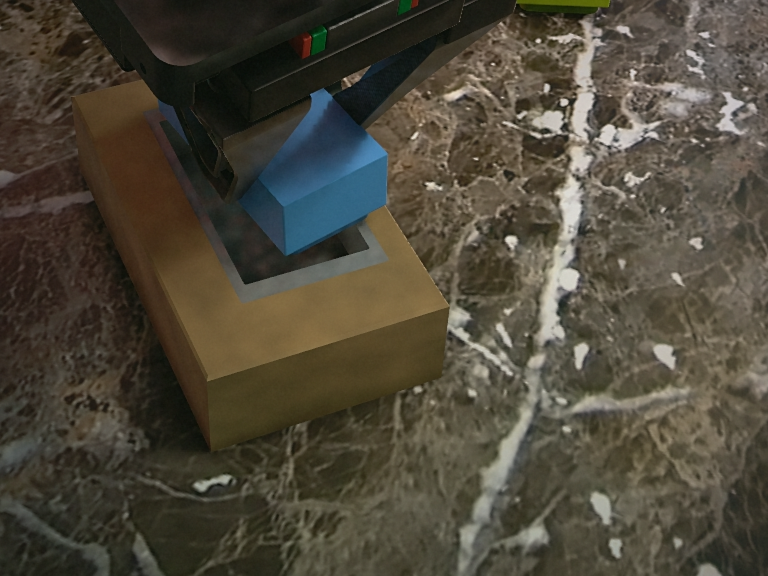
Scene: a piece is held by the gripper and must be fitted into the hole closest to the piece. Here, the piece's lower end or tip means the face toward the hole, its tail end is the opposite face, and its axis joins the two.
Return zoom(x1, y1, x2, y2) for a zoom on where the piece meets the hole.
zoom(70, 0, 500, 430)
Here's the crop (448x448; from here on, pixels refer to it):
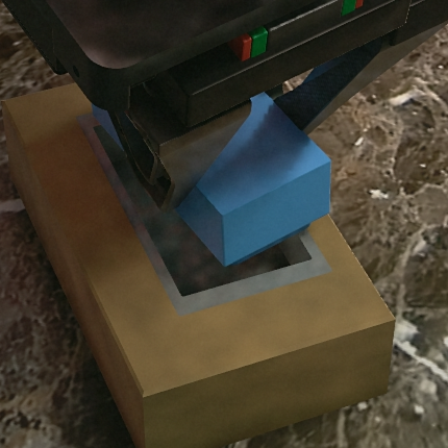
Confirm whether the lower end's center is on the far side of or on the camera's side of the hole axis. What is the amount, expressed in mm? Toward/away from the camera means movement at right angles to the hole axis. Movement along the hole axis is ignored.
Far side, 3.5 mm
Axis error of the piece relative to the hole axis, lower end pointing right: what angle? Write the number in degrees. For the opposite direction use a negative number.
2
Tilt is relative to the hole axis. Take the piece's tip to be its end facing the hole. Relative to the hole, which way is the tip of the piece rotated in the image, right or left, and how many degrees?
Right, 2 degrees
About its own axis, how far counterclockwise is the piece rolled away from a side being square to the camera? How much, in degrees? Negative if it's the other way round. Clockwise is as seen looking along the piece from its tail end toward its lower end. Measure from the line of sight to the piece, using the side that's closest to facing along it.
30
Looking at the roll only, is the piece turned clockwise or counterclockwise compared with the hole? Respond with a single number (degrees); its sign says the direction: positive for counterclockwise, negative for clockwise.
11
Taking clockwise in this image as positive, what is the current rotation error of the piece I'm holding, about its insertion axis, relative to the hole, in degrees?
-11°
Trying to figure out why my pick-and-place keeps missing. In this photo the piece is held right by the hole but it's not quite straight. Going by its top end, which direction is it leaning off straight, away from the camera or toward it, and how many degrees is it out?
Toward the camera, 4°
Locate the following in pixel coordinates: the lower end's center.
[209, 176]
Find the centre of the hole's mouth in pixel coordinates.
[198, 190]
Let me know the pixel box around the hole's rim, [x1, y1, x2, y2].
[92, 96, 312, 297]
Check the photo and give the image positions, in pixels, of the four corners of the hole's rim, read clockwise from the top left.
[92, 126], [213, 96], [312, 259], [181, 297]
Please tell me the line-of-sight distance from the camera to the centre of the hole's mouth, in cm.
41.1 cm
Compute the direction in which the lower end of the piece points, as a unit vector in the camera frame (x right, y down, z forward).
[-0.02, 0.63, 0.78]
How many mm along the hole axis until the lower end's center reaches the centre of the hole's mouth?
1.8 mm
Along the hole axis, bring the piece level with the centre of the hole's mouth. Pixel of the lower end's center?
[209, 181]
